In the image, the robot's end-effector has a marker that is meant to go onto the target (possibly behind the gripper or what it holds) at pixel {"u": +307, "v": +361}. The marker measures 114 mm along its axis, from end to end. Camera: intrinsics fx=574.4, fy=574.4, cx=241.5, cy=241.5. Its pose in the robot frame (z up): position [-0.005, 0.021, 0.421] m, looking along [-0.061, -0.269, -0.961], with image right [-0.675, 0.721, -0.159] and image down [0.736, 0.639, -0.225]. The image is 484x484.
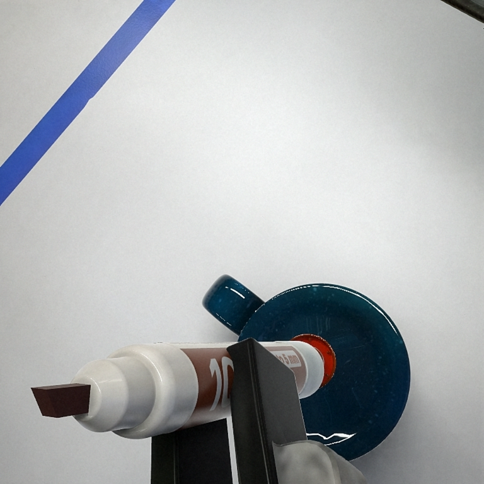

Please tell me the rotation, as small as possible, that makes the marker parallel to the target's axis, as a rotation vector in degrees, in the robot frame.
[-9, -13, 0]

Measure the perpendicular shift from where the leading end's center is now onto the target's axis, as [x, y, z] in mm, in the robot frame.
[-3.9, 0.4, 0.0]

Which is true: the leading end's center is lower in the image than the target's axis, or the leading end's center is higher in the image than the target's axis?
lower

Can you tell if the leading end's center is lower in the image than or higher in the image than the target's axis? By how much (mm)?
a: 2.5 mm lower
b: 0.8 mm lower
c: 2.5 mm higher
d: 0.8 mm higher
a

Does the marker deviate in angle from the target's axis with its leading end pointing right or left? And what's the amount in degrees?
right, 16 degrees

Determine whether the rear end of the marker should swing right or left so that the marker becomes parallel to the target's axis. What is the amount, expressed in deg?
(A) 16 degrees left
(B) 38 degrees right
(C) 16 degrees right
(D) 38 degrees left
C

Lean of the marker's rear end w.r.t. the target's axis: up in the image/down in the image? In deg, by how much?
down, 3 degrees

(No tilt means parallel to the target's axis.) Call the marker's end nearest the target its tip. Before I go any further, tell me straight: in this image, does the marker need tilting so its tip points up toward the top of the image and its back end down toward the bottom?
No

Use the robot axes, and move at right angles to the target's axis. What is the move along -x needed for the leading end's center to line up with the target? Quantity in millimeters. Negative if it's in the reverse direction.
3.9
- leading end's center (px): (297, 369)
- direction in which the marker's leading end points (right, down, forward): [0.42, 0.15, 0.89]
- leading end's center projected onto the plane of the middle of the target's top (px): (298, 369)
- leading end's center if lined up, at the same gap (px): (306, 361)
